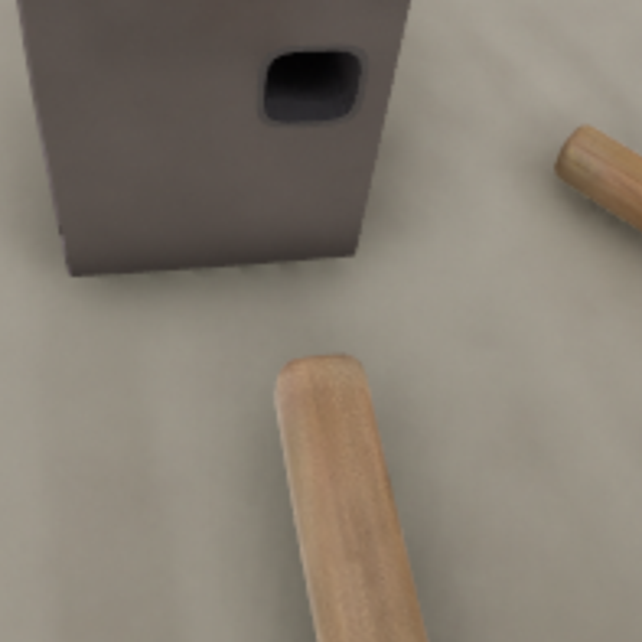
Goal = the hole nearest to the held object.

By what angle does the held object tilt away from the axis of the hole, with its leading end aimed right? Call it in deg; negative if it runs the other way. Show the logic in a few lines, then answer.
Leading end at (316, 368)
10 mm back along its center line: (337, 480)
If it were straight, that would be at (339, 478)
The difference has a component of 2.2 px left
At about 12.87 px/mm, that's 2.2 / 12.87 = 0.2 mm
Its rear end leans asin(0.2 / 10) = 1° that way, so its leading end points right
Final answer: 1
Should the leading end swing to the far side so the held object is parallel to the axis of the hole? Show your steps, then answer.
If it were straight, the held object would be seen about 62° from end-on
It's seen about 65° from end-on
Its rear end leans 65 - 62 = 3° to the far side, so its leading end points to the near side
Final answer: yes
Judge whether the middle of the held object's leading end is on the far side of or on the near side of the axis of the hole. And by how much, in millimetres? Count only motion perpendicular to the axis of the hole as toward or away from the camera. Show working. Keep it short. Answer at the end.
Leading end at (316, 368), hole at (312, 87)
Gap along the axis ≈ 26.3 mm
Pushed straight in, it lands at (271, 141)
Its miss has a component of 43.8 px to the far side
Scale that way ≈ 7.09 px/mm
Offset = 43.8 / 7.09 = 6.2 mm
Final answer: 6.2 mm to the far side
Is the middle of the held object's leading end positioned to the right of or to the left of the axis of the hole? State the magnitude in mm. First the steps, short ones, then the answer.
Leading end at (316, 368), hole at (312, 87)
Gap along the axis ≈ 26.3 mm
Pushed straight in, it lands at (271, 141)
Its miss has a component of 50.8 px left
Scale that way ≈ 10.07 px/mm
Offset = 50.8 / 10.07 = 5.0 mm
Final answer: 5.0 mm left
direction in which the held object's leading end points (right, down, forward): [-0.20, -0.76, 0.62]
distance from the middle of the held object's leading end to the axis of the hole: 8.0 mm
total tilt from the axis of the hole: 3°
